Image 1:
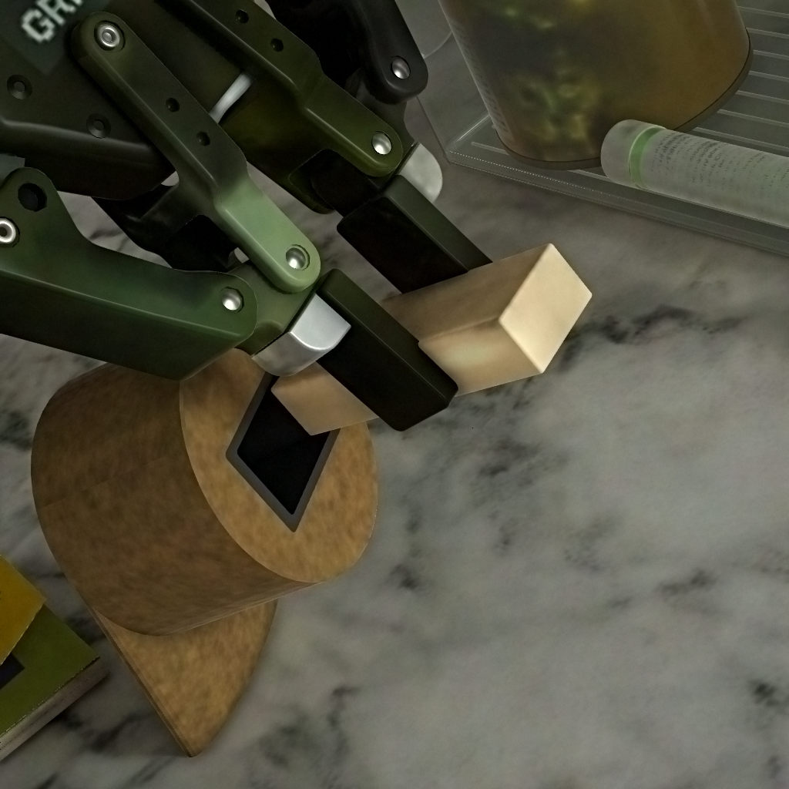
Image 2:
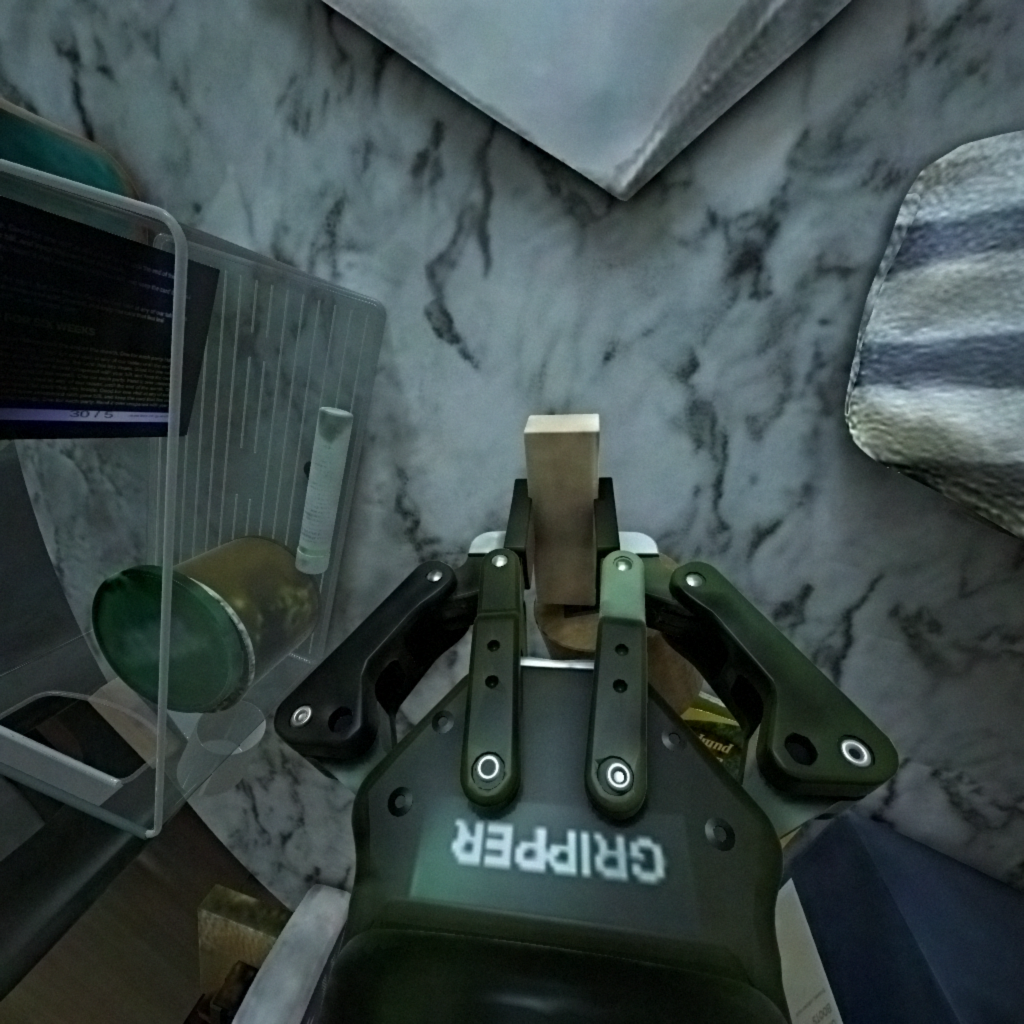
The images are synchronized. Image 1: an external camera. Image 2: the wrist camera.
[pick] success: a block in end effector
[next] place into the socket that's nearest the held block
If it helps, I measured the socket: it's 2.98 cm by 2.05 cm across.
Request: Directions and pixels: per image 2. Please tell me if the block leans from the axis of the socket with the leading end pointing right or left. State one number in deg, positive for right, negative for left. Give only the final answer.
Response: -14
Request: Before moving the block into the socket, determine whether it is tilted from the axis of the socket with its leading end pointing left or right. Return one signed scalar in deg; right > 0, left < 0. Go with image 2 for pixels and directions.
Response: -14
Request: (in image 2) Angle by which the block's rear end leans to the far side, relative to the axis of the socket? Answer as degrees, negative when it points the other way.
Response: -6
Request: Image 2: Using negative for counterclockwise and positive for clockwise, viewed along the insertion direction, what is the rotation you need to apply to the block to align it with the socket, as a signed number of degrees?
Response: -2°
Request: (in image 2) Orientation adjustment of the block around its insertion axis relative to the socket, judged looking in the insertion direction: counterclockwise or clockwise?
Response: counterclockwise
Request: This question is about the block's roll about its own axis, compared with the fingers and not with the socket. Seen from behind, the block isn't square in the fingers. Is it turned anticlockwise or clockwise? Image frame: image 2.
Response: clockwise
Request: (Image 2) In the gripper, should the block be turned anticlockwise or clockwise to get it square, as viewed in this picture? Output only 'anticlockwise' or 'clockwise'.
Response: anticlockwise
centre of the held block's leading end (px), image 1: (315, 377)
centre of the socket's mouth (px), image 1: (285, 440)
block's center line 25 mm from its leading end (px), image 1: (384, 356)
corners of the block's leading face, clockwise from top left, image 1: (321, 318), (361, 365), (310, 437), (268, 390)
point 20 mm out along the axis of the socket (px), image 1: (351, 413)
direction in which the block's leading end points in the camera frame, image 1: [-0.64, 0.18, 0.75]
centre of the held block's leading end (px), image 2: (566, 592)
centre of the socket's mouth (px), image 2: (606, 591)
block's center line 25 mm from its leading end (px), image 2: (565, 546)
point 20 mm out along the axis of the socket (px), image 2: (594, 554)
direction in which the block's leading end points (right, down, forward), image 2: [0.08, 0.84, 0.54]
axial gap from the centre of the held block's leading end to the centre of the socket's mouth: 5.8 mm
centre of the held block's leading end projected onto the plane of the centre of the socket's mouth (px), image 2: (570, 602)
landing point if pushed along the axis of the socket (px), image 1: (297, 385)
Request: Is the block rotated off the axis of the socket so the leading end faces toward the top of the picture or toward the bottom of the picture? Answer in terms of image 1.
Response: up
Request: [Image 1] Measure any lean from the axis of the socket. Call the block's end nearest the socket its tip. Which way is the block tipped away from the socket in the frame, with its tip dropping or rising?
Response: rising
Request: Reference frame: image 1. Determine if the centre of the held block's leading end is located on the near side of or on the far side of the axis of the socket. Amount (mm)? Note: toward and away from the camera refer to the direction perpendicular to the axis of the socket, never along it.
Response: 12.3 mm to the far side
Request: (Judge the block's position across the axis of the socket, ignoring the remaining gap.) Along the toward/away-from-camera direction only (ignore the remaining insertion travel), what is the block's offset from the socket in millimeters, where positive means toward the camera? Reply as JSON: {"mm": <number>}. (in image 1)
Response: {"mm": -12.3}
